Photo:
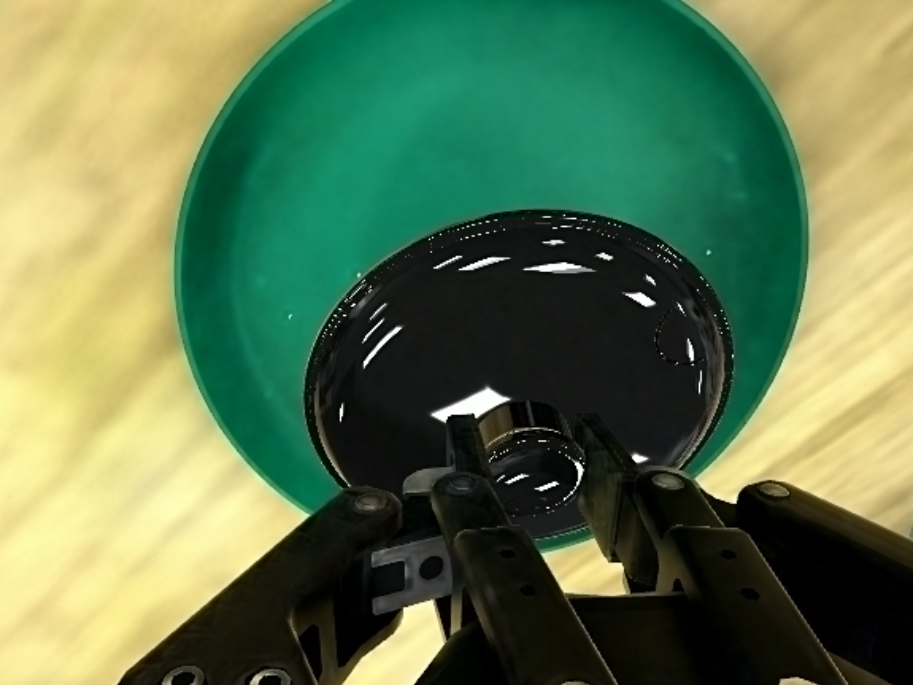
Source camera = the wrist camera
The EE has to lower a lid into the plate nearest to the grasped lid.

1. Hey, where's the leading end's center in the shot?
(515,408)
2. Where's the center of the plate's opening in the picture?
(493,324)
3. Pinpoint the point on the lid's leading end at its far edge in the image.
(560,532)
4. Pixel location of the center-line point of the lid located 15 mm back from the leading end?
(523,445)
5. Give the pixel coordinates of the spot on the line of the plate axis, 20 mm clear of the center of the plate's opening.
(502,352)
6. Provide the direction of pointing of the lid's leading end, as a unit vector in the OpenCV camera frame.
[-0.03, -0.62, 0.78]
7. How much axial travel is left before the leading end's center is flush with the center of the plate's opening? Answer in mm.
16 mm
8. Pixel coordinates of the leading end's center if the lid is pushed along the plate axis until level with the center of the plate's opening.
(507,383)
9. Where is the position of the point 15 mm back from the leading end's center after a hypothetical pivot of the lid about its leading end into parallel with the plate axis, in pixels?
(524,436)
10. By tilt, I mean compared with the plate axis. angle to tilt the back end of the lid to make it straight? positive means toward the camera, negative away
+11°
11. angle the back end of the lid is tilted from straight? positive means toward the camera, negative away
-11°
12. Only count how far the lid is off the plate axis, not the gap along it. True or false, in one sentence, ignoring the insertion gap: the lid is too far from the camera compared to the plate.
True, it is too far from the camera.
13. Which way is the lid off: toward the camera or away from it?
Away from the camera, 20 mm.
